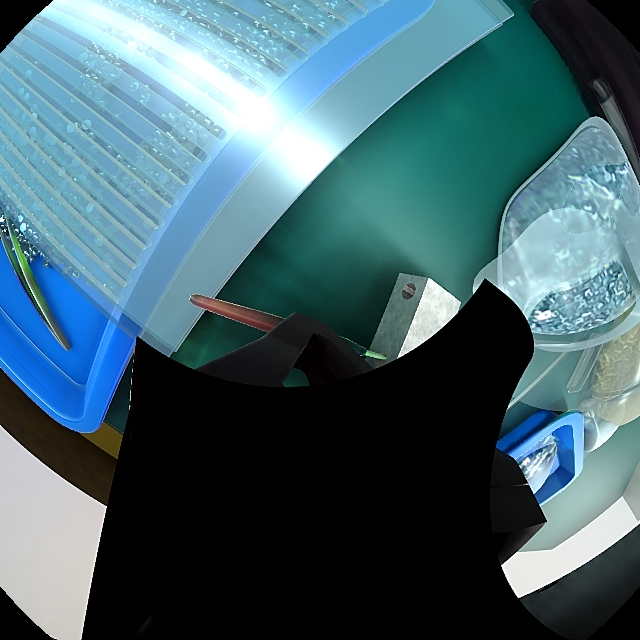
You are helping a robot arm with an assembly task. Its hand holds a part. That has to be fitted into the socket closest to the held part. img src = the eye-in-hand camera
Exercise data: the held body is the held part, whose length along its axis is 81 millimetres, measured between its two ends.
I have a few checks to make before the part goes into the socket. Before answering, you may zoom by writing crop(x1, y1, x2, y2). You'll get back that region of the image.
crop(330, 300, 430, 400)
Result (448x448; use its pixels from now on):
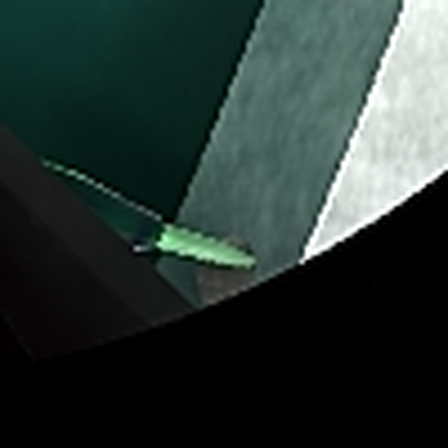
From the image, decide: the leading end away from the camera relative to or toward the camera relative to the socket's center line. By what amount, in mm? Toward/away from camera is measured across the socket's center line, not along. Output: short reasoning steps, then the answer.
Leading end at (250, 261), socket at (226, 273)
Gap along the axis ≈ 2.5 mm
Pushed straight in, it lands at (266, 266)
Its miss has a component of 36.0 px toward the camera
Scale that way ≈ 7.51 px/mm
Offset = 36.0 / 7.51 = 4.8 mm
Answer: toward, 4.8 mm
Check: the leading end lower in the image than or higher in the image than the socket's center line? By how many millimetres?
higher, 1.9 mm
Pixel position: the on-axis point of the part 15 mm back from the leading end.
(135, 227)
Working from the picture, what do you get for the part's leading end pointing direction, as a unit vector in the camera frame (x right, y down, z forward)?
[0.81, 0.28, 0.51]
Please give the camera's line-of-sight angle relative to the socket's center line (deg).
43 degrees
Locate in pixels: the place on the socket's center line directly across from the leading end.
(209, 268)
